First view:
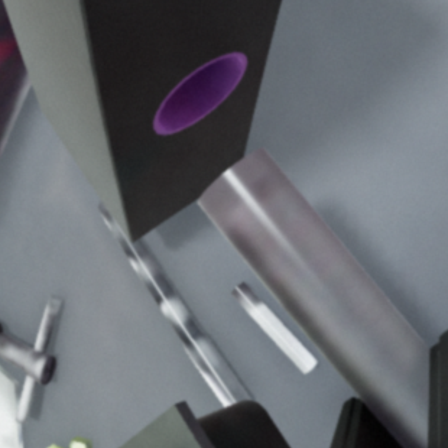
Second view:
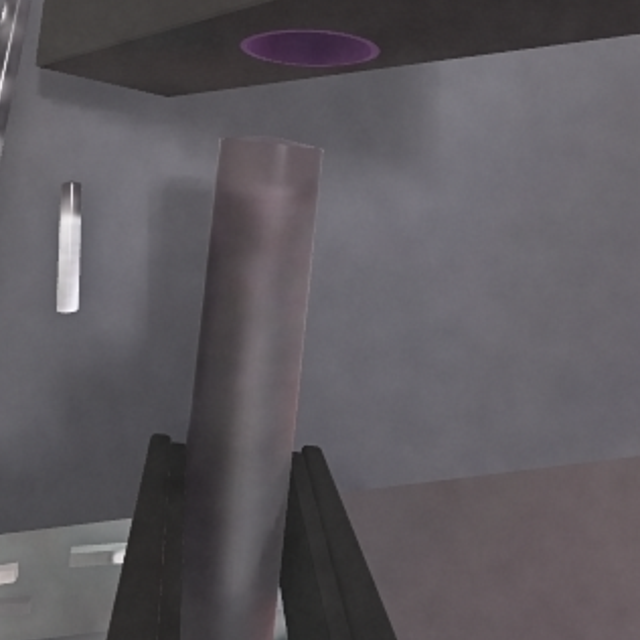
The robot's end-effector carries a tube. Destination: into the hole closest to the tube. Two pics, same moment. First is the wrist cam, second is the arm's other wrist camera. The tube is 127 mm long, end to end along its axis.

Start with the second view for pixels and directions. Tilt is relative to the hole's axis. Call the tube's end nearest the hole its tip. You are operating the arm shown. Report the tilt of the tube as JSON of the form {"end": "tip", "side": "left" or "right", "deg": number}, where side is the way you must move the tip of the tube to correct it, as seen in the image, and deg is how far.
{"end": "tip", "side": "left", "deg": 3}

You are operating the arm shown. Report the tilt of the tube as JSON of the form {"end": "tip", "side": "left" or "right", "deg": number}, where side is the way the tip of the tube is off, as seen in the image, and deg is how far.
{"end": "tip", "side": "right", "deg": 3}

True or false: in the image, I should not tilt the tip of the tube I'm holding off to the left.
False

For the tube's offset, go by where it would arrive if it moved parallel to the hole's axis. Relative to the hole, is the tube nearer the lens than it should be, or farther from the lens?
Nearer

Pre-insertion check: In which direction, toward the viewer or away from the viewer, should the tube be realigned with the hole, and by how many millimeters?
Away from the viewer, 1.5 mm

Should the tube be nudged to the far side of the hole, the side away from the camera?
Yes

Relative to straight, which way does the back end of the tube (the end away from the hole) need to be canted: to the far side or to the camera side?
Camera side

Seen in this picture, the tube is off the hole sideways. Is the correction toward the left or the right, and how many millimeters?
Toward the right, 6.5 mm

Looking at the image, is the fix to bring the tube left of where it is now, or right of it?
The fix is to bring it right.
